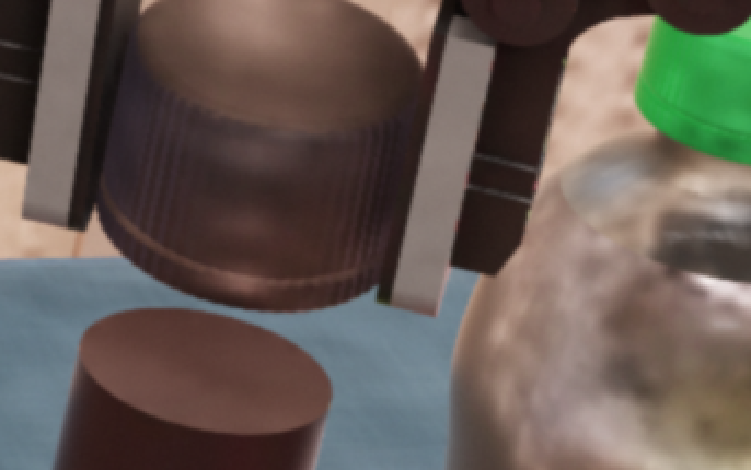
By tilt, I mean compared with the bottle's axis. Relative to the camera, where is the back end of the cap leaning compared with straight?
Toward the camera
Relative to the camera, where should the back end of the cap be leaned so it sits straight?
Away from the camera
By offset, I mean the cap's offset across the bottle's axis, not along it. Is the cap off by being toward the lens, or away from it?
Away from the lens, 6.9 mm.
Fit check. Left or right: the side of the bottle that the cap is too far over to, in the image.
Right
